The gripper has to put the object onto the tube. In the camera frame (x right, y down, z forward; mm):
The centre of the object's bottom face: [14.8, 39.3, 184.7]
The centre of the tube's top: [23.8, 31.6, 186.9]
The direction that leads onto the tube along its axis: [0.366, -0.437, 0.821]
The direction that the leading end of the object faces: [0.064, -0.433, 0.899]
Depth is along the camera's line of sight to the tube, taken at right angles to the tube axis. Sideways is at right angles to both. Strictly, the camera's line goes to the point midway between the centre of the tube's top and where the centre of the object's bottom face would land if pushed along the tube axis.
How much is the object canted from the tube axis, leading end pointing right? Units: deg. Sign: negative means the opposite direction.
-16.3
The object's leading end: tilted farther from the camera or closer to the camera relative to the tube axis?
Farther
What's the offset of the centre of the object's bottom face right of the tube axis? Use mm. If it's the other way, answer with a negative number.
-4
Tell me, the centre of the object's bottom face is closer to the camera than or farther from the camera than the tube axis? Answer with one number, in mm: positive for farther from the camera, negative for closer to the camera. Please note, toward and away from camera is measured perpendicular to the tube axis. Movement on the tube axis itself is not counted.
+7
